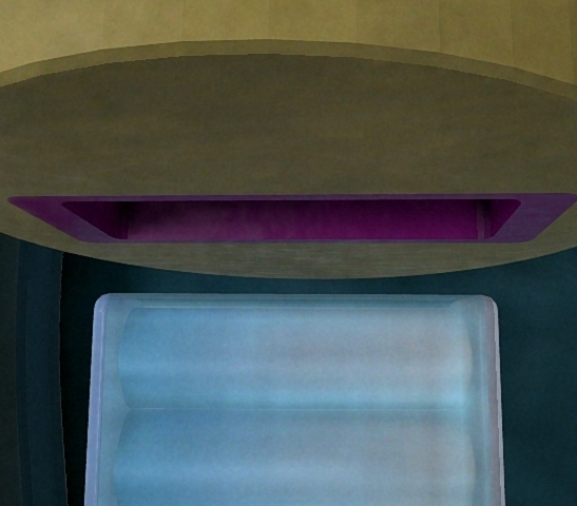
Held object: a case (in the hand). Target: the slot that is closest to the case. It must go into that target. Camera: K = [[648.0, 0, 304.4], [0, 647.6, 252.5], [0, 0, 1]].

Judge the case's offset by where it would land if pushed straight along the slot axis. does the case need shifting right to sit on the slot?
no
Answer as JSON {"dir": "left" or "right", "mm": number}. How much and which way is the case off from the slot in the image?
{"dir": "right", "mm": 0.9}
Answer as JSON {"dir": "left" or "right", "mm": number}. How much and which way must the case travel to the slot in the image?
{"dir": "left", "mm": 0.9}
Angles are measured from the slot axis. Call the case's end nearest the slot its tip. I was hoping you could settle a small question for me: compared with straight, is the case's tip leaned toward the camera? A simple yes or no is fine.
Yes
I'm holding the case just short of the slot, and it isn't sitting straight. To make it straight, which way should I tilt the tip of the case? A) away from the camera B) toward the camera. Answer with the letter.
A
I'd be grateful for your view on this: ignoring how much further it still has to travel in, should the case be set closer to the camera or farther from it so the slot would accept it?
closer
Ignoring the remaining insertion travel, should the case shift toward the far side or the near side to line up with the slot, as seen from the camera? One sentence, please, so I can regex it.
It should shift toward the near side.
